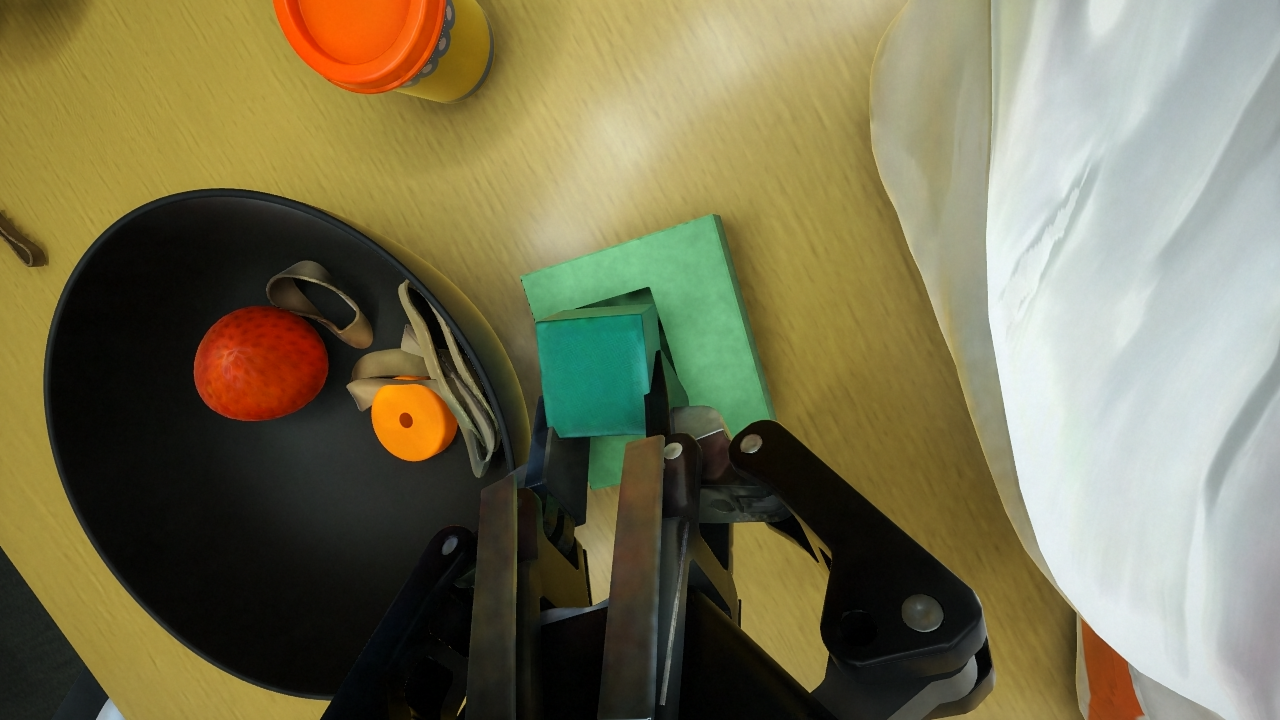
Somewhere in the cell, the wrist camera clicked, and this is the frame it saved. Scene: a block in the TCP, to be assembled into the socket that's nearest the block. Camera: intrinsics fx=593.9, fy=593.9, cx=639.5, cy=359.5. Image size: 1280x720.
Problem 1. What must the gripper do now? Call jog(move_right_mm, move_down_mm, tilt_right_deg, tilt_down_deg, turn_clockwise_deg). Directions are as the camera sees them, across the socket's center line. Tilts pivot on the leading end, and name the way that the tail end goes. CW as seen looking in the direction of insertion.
jog(-0.2, -0.5, 0, 0, -12)
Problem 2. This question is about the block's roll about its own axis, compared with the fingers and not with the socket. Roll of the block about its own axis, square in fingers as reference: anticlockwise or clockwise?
clockwise
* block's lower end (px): (614,360)
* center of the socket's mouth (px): (618,354)
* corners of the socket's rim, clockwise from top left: (554,314), (650,285), (683,395), (588,418)
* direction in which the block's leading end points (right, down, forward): [0.21, -0.22, 0.95]
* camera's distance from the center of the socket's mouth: 19.3 cm
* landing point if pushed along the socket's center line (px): (618,356)
